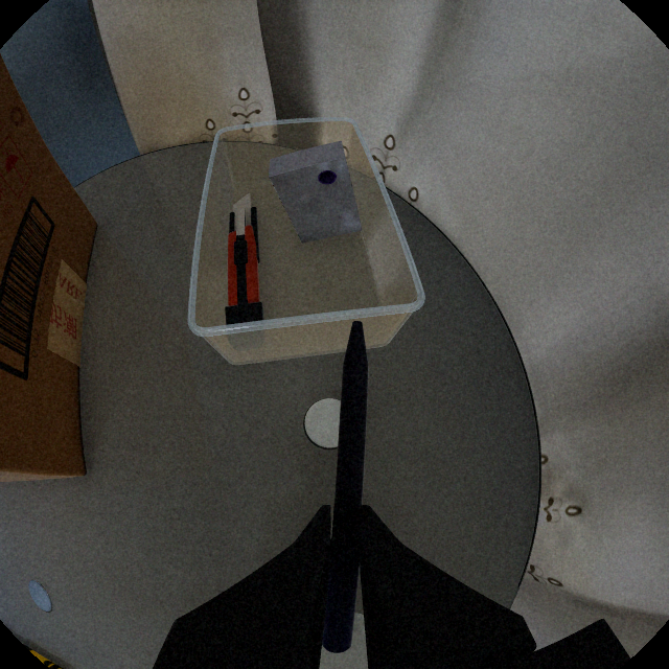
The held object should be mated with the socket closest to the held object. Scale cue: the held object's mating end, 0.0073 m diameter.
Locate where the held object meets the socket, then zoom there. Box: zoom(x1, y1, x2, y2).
zoom(160, 90, 470, 400)
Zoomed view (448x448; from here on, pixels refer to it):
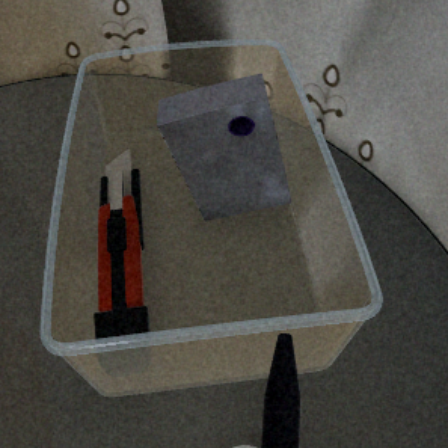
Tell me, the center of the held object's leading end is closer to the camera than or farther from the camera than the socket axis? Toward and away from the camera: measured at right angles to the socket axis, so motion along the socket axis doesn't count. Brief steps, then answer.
Leading end at (285, 332), socket at (241, 126)
Gap along the axis ≈ 88.6 mm
Pushed straight in, it lands at (254, 129)
Its miss has a component of 4.9 px farther from the camera
Scale that way ≈ 1.93 px/mm
Offset = 4.9 / 1.93 = 2.5 mm
=> farther
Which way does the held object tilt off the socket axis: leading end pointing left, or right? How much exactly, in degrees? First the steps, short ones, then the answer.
Leading end at (285, 332)
20 mm back along its center line: (282, 402)
If it were straight, that would be at (294, 401)
The difference has a component of 12.0 px left
At about 3.79 px/mm, that's 12.0 / 3.79 = 3.2 mm
Its back end leans asin(3.2 / 20) = 9° that way, so its leading end points right
=> right, 9°
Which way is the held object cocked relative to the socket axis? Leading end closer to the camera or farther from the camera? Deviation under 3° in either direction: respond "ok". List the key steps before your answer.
If it were straight, the held object would be seen about 66° from end-on
It's seen about 66° from end-on
Its back end leans 66 - 66 = 0°
=> ok
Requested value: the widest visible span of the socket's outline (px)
23 px
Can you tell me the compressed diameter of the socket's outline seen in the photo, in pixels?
17 px
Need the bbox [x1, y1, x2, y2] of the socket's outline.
[230, 117, 252, 135]
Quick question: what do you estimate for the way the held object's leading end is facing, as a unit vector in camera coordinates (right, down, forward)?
[0.06, -0.93, 0.36]
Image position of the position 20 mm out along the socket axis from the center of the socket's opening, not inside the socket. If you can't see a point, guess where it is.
(245, 159)
